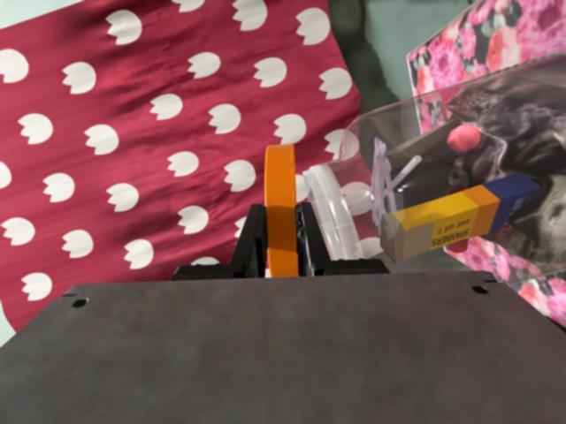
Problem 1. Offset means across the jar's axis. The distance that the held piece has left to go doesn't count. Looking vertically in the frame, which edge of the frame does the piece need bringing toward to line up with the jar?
The bottom edge
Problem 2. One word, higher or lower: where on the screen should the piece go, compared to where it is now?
lower
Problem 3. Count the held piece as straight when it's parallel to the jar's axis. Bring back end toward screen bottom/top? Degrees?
Toward screen bottom, 16°
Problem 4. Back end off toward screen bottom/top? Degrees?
Toward screen top, 16°
